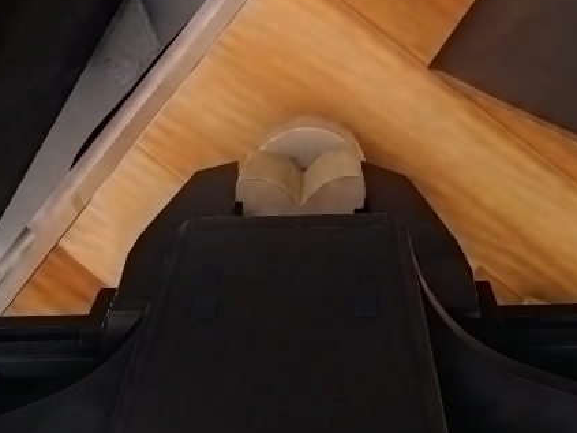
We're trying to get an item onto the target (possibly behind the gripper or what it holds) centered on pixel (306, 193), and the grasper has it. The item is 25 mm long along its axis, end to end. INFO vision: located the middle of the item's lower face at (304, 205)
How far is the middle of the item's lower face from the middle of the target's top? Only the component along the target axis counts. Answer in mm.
Hard to tell when looking along the axis: probably 0 to 19 mm. A look from the side would settle it.
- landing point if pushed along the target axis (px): (304, 201)
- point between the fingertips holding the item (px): (303, 218)

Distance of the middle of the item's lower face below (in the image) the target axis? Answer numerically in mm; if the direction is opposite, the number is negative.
2

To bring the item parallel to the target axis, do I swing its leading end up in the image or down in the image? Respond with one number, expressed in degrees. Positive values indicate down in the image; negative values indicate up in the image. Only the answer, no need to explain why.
4

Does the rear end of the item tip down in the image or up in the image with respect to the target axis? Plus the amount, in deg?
4 degrees down
